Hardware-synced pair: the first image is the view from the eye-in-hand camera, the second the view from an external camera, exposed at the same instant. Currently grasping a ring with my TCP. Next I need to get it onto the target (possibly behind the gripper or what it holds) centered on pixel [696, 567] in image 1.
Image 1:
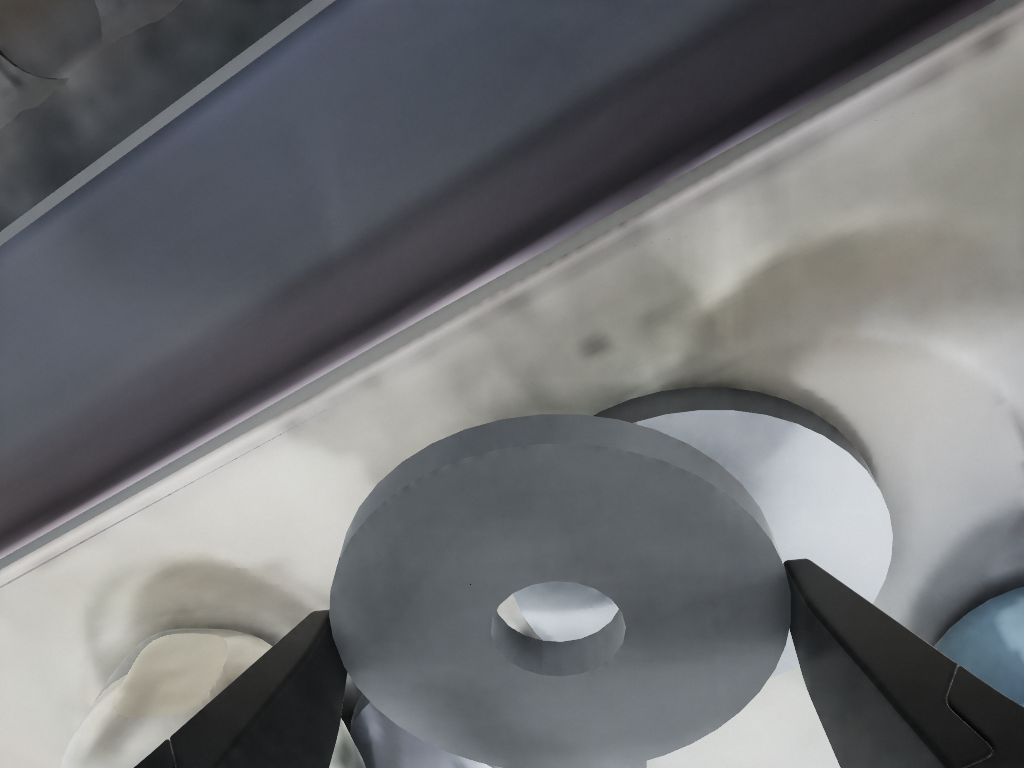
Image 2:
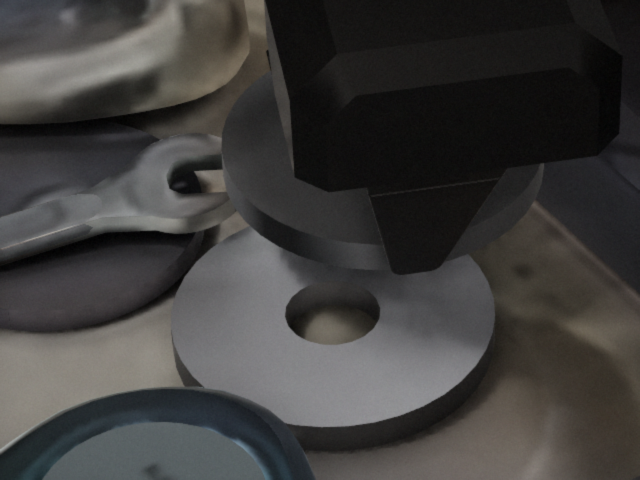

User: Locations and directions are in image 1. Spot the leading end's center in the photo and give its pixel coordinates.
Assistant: (557, 596)

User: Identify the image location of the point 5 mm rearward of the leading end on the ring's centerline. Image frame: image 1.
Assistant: (557, 618)

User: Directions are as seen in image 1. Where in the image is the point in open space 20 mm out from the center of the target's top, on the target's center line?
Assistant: (712, 647)

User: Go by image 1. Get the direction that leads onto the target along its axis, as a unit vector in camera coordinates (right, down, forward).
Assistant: [0.04, -0.53, 0.85]

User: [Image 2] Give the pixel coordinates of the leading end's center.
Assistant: (383, 163)

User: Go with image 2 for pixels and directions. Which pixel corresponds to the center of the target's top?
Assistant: (332, 312)

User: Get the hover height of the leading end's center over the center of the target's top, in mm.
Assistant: 21

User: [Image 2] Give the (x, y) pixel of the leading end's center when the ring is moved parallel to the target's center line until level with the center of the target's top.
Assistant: (384, 232)

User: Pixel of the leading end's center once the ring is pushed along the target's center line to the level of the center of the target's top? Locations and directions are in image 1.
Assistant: (556, 515)

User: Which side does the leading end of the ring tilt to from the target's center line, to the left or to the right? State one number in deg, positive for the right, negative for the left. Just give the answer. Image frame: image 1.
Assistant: -1

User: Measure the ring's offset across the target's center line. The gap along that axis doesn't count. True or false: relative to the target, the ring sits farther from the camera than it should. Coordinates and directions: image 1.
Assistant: False

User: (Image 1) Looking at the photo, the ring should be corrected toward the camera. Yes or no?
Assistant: No

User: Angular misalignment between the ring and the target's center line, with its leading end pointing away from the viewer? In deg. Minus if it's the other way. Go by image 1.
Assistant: 1

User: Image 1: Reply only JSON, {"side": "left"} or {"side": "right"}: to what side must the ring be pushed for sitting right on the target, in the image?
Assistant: {"side": "right"}

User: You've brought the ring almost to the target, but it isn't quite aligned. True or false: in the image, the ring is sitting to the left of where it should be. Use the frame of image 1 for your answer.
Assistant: True
